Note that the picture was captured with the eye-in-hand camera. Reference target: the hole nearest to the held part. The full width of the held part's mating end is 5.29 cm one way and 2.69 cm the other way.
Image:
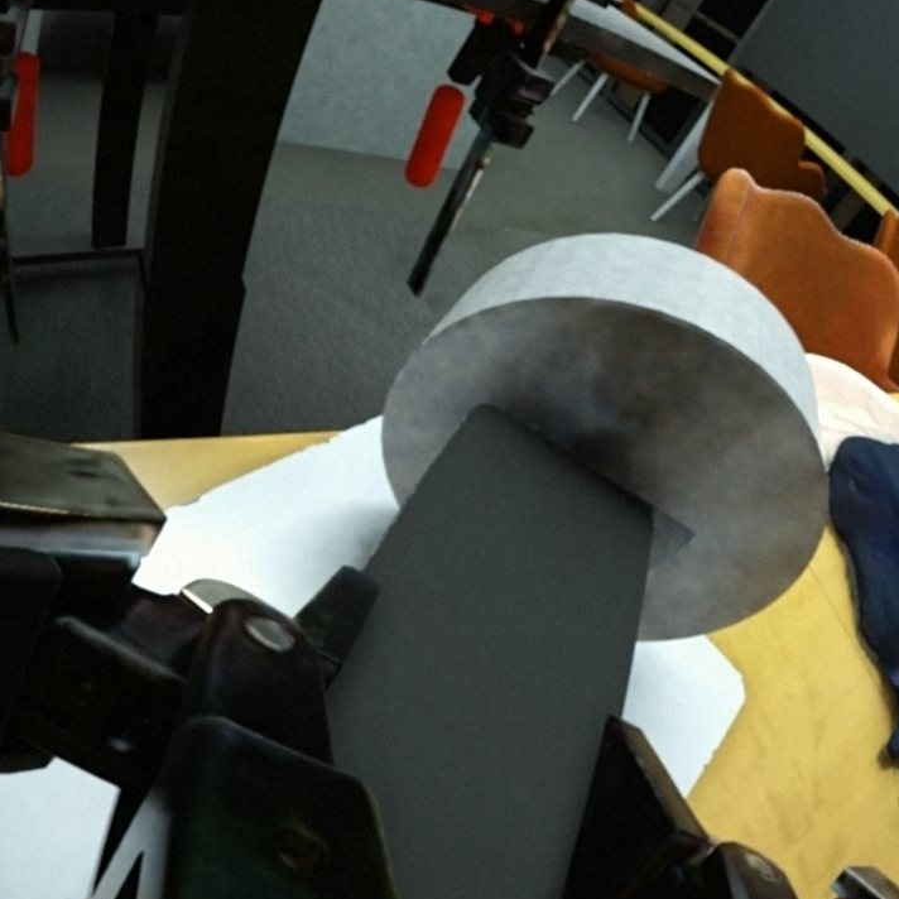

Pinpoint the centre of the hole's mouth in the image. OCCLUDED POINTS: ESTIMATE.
(590, 511)
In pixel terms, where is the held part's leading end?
(543, 485)
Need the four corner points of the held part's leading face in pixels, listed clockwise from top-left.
(490, 397), (649, 504), (589, 561), (443, 466)
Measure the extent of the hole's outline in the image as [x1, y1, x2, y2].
[485, 427, 700, 580]
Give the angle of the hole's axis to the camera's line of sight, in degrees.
47
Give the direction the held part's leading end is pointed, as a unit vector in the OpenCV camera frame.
[0.27, -0.47, 0.84]
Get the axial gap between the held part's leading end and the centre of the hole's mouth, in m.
0.0092
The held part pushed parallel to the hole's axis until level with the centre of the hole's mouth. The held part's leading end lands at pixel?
(553, 462)
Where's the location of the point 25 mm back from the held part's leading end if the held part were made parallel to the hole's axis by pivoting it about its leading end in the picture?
(512, 560)
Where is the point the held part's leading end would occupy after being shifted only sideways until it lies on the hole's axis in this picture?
(583, 535)
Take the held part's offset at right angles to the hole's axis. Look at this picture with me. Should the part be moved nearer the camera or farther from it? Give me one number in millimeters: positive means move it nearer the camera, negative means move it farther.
-12.8 mm
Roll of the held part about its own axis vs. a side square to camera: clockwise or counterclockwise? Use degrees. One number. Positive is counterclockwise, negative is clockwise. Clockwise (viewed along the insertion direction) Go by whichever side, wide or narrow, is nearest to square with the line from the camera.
-15
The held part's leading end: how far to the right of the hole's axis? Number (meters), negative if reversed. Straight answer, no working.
-0.0138
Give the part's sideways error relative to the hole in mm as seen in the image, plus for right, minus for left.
-13.8 mm
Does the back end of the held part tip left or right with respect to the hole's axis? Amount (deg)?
1° right
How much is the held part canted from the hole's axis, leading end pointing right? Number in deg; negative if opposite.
-1
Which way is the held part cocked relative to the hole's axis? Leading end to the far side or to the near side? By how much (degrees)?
7° to the far side
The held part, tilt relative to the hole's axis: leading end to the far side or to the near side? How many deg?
7° to the far side
